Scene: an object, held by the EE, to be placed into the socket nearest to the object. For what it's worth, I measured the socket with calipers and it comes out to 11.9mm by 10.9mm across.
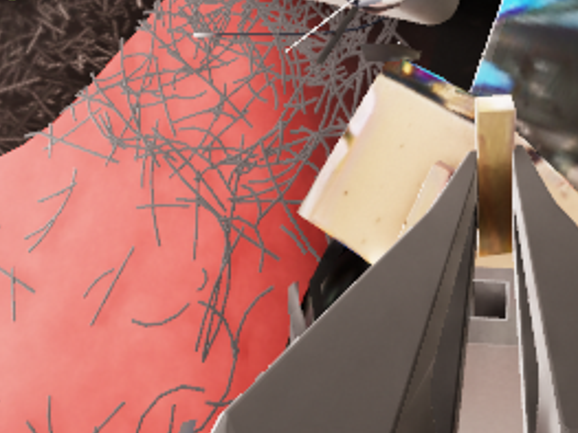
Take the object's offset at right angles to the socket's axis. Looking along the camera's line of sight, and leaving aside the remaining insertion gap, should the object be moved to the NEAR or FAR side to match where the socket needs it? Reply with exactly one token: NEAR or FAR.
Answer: NEAR

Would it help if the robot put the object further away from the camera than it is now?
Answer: No

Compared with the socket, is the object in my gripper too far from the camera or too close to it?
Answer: It's too far from the camera.

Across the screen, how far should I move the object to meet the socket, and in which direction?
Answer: 2 mm to the left

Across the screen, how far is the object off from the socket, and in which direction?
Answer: 2 mm to the right

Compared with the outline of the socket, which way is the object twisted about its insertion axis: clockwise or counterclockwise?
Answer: It's twisted counterclockwise.

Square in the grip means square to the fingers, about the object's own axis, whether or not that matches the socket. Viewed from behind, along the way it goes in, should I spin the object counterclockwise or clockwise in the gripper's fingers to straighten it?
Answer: clockwise

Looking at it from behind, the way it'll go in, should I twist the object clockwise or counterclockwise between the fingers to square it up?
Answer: clockwise

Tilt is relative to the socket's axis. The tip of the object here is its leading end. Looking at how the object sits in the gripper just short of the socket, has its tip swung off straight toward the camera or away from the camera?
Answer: Its tip has swung 6° toward the camera.

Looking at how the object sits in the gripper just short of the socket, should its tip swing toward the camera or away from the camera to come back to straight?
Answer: Its tip should swing 6° away from the camera.

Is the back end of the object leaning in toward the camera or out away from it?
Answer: away
